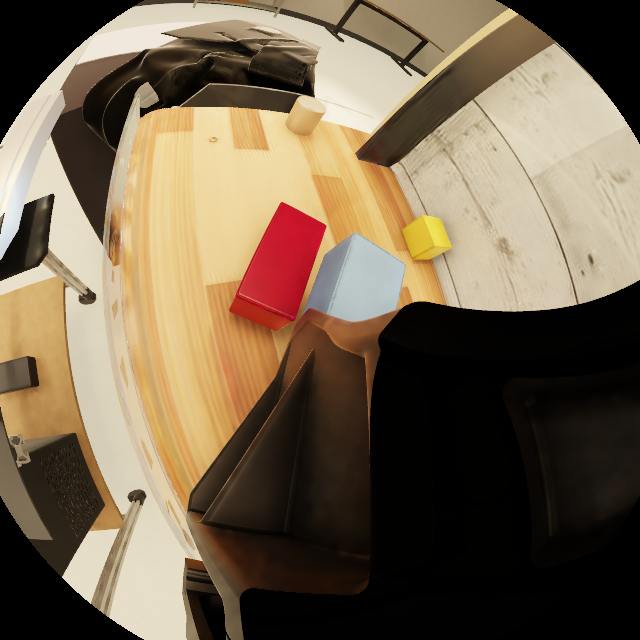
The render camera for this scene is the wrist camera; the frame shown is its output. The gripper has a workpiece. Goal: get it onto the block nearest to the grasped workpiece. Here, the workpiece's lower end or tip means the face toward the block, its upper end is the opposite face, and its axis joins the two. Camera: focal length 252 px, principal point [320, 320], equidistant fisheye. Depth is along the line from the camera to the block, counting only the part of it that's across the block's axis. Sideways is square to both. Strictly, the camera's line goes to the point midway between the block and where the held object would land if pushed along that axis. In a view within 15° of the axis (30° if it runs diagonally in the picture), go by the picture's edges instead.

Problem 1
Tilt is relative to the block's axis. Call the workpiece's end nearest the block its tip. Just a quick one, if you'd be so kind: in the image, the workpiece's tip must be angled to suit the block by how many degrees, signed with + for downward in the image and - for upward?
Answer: +3°
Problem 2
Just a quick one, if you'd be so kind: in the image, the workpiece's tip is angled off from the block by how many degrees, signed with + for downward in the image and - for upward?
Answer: -3°
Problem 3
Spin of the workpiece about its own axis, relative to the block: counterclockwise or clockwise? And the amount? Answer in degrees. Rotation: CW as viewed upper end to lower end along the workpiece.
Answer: 0°
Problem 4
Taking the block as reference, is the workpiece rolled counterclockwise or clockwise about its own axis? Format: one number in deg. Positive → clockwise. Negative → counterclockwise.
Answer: 0
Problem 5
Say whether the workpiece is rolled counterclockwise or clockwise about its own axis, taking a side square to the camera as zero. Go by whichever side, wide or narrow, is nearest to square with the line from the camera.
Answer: clockwise
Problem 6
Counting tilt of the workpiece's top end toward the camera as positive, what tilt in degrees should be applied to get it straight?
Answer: -6°
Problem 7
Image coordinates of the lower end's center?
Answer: [329, 323]
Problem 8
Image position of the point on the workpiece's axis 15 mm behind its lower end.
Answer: [346, 319]
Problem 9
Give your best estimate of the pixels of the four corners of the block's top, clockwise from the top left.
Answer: [281, 199], [328, 224], [295, 321], [234, 295]
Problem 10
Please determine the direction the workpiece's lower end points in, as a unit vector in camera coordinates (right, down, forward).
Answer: [-0.41, 0.11, 0.91]
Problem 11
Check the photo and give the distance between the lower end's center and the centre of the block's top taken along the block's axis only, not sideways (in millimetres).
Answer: 6.1
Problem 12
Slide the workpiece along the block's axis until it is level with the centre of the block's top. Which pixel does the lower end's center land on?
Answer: [323, 325]
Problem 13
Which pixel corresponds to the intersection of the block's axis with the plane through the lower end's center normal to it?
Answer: [291, 248]
